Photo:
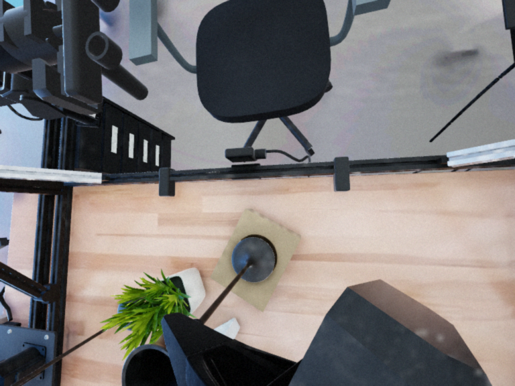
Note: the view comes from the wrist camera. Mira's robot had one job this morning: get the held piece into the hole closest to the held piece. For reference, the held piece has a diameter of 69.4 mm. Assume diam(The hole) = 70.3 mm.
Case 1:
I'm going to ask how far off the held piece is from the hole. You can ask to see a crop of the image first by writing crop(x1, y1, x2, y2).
crop(180, 190, 330, 340)
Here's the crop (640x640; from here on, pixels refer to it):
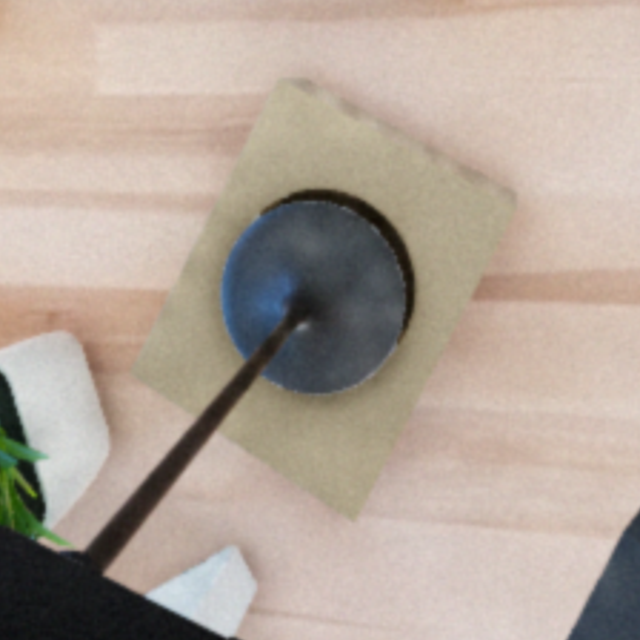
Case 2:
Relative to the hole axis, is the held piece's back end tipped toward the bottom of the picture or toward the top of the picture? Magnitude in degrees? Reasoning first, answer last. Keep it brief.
Leading end at (312, 294)
50 mm back along its center line: (280, 334)
If it were straight, that would be at (277, 333)
The difference has a component of 0.7 px toward the bottom of the picture
At about 3.26 px/mm, that's 0.7 / 3.26 = 0.2 mm
Its back end leans asin(0.2 / 50) = 0° that way
=> 0 deg
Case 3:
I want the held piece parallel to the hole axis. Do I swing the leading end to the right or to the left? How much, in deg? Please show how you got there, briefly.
Leading end at (312, 294)
50 mm back along its center line: (280, 334)
If it were straight, that would be at (277, 333)
The difference has a component of 3.2 px to the right
At about 3.06 px/mm, that's 3.2 / 3.06 = 1.0 mm
Its back end leans asin(1.0 / 50) = 1° that way, so its leading end points to the left
=> Right, 1 deg
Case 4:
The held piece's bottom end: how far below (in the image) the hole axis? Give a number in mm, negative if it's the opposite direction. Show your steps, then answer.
Leading end at (312, 294), hole at (321, 284)
Gap along the axis ≈ 1.0 mm
Pushed straight in, it lands at (313, 294)
Its miss has a component of 10.1 px toward the bottom of the picture
Scale that way ≈ 2.74 px/mm
Offset = 10.1 / 2.74 = 3.7 mm
=> +3.7
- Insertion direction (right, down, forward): [0.20, 0.08, 0.98]
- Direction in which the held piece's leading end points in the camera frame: [0.18, 0.07, 0.98]
